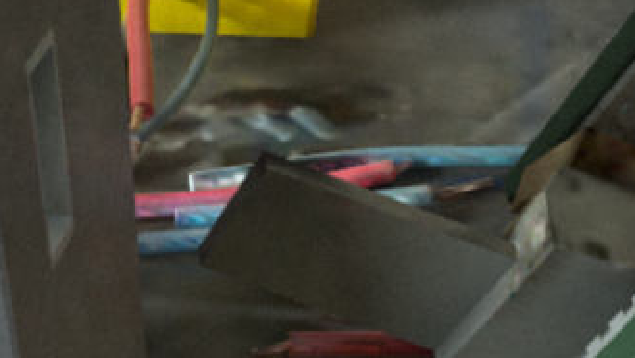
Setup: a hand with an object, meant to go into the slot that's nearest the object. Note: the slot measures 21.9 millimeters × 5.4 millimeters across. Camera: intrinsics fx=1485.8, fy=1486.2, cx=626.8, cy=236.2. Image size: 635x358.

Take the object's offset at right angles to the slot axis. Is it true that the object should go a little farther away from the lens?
No
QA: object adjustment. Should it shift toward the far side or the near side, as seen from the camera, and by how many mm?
Near side, 20.7 mm
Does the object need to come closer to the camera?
Yes.
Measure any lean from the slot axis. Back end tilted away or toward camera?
away
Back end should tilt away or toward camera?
toward
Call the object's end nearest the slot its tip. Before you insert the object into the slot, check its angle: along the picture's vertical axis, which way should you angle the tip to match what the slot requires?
Down
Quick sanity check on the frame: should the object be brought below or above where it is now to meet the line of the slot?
Above
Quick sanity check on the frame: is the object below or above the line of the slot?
Below
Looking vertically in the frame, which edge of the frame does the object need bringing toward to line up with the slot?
The top edge
